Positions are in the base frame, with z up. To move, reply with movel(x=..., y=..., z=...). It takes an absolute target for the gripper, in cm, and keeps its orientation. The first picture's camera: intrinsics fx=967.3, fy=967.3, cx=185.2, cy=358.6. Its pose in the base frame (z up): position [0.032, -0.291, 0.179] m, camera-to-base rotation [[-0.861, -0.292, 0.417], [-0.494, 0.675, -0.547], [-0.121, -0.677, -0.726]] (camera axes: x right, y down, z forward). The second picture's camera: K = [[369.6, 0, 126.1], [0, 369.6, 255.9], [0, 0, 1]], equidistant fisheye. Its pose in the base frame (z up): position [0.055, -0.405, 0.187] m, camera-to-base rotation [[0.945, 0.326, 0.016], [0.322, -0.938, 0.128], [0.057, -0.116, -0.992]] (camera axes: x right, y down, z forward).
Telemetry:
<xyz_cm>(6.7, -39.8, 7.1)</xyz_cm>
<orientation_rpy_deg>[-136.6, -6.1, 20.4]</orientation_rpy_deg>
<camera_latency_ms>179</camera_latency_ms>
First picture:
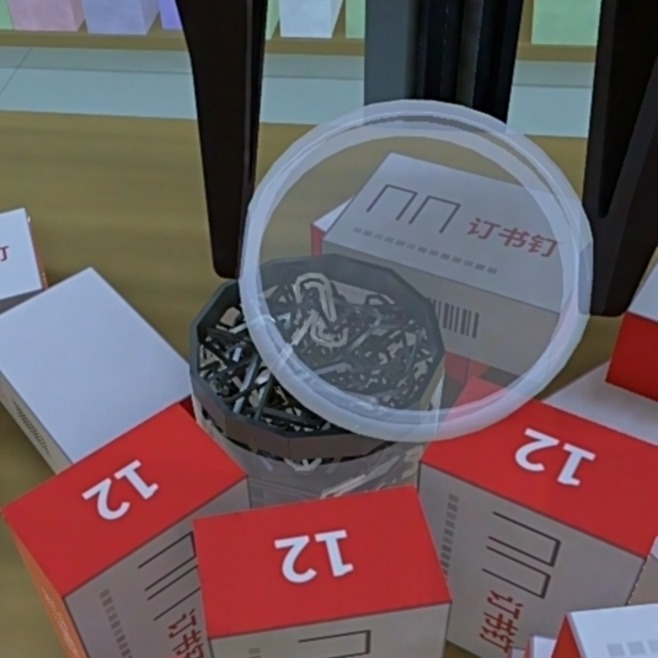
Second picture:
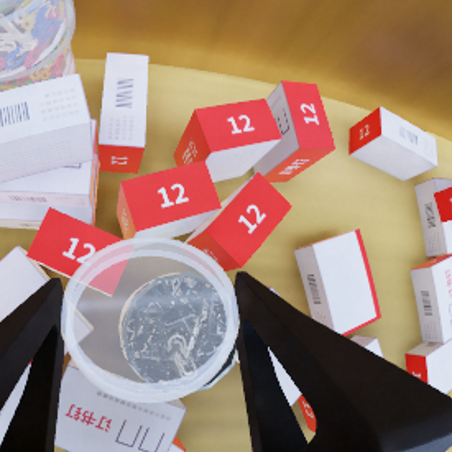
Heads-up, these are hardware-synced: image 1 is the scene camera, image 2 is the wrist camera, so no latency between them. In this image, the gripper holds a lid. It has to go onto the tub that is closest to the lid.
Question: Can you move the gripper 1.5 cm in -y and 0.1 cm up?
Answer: movel(x=6.7, y=-41.3, z=7.2)
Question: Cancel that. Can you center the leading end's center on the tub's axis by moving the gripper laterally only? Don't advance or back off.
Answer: movel(x=8.6, y=-40.0, z=7.1)
